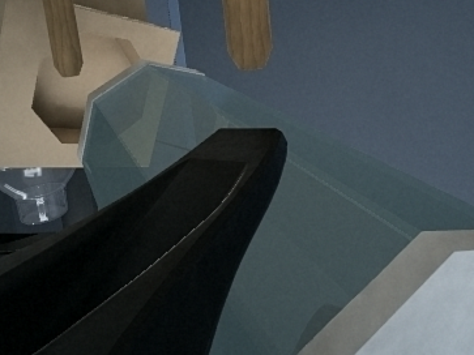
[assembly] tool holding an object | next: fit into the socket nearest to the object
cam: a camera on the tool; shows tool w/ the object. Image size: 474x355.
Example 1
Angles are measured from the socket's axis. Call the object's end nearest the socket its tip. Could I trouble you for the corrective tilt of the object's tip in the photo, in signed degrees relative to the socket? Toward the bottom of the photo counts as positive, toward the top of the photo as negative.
-3°

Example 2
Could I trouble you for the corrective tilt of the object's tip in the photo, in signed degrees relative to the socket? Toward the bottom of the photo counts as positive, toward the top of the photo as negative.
-3°

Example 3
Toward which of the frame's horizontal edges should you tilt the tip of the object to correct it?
Toward the top edge

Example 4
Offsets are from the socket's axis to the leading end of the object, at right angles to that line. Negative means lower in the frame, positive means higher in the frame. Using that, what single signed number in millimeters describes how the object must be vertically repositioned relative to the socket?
+4 mm

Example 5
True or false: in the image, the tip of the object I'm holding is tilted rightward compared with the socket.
True

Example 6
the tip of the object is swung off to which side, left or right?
right

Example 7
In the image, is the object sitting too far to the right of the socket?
Yes

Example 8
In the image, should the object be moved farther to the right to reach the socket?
No

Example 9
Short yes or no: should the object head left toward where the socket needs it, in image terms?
Yes
